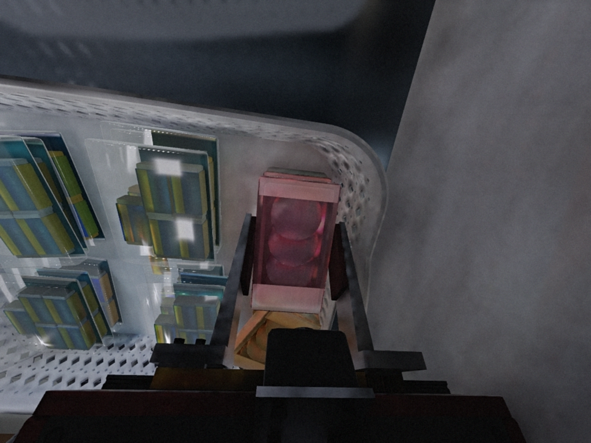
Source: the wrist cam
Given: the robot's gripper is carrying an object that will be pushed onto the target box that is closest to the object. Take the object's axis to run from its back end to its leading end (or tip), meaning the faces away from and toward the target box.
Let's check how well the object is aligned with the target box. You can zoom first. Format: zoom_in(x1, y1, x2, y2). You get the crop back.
zoom_in(130, 110, 360, 340)
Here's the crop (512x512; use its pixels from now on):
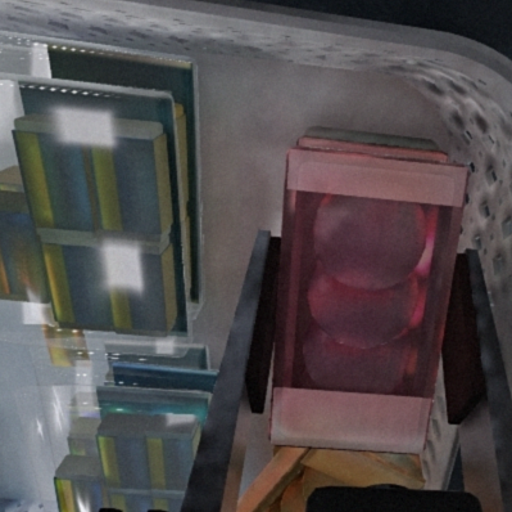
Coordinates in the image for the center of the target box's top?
(358, 270)
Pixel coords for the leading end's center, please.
(360, 289)
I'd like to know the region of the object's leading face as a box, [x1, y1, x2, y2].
[279, 145, 450, 413]
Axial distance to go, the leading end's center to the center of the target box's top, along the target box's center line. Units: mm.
14.1 mm
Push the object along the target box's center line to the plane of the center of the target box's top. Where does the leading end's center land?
(359, 269)
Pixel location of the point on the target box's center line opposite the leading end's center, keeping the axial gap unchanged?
(359, 290)
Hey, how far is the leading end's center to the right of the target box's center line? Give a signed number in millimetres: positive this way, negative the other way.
+0.4
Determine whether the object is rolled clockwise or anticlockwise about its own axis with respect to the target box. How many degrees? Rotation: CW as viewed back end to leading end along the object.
0°
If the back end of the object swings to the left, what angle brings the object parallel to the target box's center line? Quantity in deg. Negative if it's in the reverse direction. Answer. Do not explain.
+1
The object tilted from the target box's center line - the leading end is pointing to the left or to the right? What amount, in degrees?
1° left
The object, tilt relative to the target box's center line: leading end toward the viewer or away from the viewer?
Away
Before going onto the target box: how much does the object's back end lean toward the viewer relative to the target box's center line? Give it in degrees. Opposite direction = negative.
+11
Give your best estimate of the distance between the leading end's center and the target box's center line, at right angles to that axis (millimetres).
0.4
